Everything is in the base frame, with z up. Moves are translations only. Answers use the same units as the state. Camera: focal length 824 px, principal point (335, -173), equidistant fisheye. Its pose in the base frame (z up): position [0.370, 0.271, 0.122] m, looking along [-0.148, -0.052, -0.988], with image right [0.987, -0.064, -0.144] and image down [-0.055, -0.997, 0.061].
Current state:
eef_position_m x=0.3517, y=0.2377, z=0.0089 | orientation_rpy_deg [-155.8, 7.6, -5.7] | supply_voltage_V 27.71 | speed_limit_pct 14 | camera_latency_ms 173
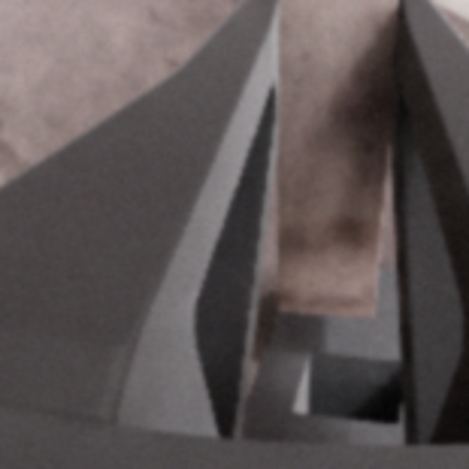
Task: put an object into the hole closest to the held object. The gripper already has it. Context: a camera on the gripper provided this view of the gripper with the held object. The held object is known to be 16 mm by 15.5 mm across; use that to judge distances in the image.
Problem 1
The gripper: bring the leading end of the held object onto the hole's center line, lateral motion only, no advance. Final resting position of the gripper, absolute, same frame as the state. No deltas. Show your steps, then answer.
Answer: Now at x=0.3517, y=0.2377, z=0.0089
Move by x=0.0059, y=-0.0006, z=0.0094
x: 0.3517 + 0.0059 = 0.3576
y: 0.2377 - 0.0006 = 0.2371
z: 0.0089 + 0.0094 = 0.0183
Final answer: x=0.3576, y=0.2371, z=0.0183
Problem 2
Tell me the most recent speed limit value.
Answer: 14%
